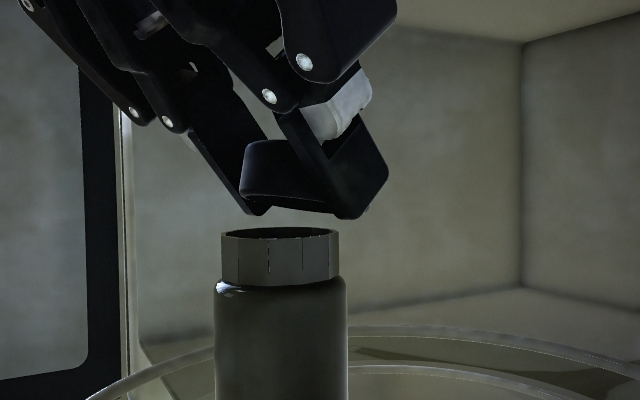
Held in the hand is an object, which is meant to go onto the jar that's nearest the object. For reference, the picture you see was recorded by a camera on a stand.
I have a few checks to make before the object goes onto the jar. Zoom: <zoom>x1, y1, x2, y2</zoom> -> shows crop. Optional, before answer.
<zoom>190, 70, 510, 390</zoom>
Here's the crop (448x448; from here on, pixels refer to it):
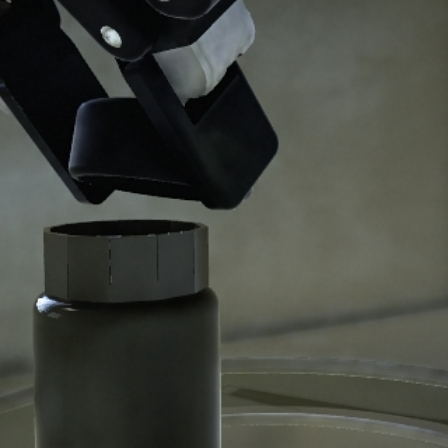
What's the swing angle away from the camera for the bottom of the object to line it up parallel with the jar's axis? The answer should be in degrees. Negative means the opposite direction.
8.6
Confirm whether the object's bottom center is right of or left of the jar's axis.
right
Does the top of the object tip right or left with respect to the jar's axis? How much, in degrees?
right, 9.1 degrees
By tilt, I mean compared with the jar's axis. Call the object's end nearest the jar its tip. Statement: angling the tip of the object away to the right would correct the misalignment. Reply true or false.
true
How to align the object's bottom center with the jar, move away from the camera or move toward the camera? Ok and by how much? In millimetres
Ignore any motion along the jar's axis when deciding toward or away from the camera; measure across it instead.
Can't tell exactly from this view: probably between 17 mm toward and 4 mm toward. A closer look or another angle would help.
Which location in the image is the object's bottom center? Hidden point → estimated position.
(159,189)
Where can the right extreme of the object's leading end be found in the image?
(250,202)
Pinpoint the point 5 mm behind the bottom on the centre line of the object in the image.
(162,168)
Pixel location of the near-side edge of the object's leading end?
(163,180)
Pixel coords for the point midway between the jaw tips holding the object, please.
(182,180)
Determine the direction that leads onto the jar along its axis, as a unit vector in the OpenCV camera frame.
[0.02, 1.00, 0.05]
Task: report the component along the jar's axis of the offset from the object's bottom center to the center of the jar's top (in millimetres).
8 mm
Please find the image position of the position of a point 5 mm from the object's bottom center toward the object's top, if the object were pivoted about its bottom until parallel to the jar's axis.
(158,168)
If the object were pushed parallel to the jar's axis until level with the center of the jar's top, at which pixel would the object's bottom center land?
(160,223)
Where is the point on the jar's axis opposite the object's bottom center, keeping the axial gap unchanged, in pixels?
(124,192)
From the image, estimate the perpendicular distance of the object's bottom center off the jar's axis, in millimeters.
10 mm
